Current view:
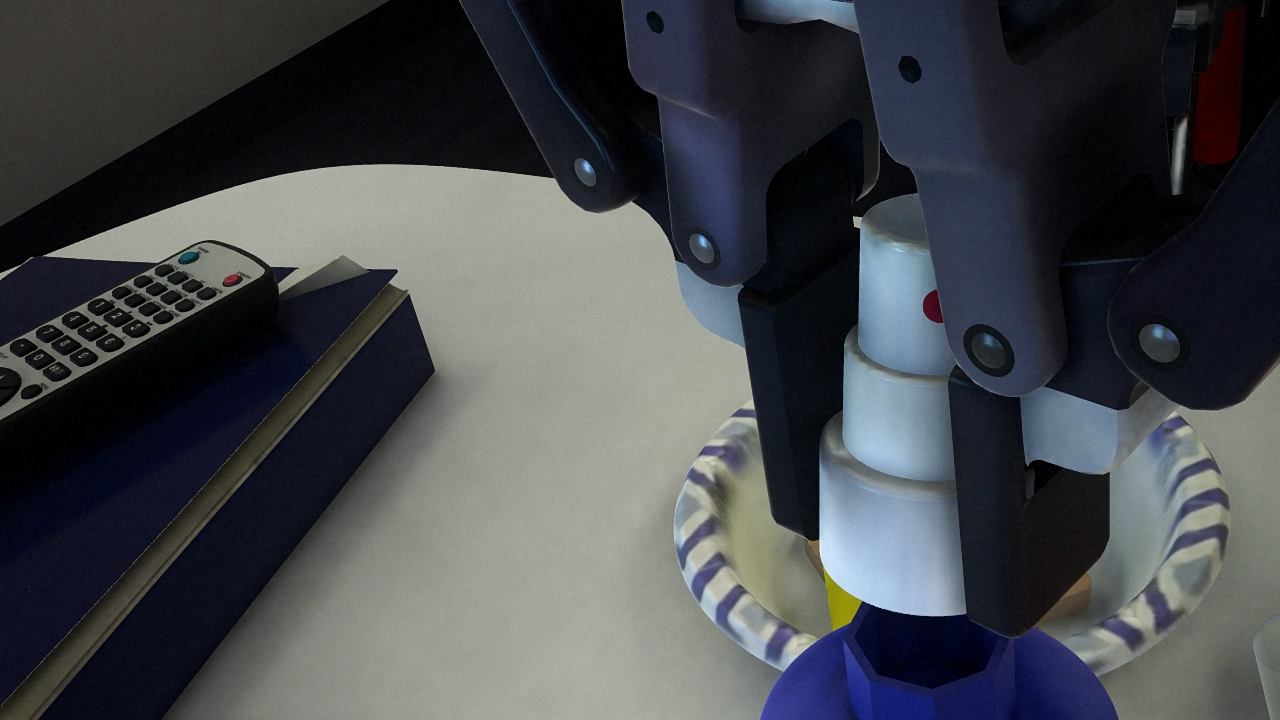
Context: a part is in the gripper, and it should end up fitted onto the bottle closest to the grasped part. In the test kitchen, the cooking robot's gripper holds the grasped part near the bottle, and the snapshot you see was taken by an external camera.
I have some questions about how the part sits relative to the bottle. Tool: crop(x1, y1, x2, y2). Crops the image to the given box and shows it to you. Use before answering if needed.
crop(620, 100, 1240, 720)
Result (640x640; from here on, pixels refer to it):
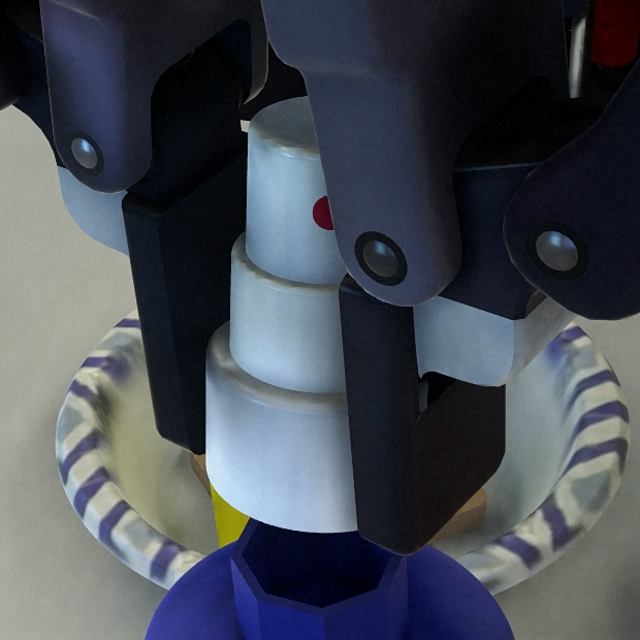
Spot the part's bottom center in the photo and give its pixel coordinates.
(316, 467)
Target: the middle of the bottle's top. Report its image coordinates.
(316, 550)
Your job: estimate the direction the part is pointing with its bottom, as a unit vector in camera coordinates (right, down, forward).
[0.07, 0.89, 0.46]
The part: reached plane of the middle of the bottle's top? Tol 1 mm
no
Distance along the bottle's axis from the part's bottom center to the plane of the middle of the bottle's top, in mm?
12.9 mm
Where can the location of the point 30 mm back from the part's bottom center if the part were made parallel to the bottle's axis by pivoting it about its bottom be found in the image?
(299, 273)
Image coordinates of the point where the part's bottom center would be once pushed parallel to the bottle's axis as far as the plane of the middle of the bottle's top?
(322, 540)
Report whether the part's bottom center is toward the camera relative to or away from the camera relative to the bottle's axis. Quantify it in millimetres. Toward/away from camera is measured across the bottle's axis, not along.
away, 1.6 mm
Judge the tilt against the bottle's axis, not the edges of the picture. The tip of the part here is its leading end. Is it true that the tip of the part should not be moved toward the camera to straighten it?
Yes
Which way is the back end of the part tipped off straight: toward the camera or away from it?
The back end is tipped away from the camera.
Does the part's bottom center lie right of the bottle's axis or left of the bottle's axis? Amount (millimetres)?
right, 0.8 mm
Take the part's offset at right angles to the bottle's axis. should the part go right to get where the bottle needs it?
no
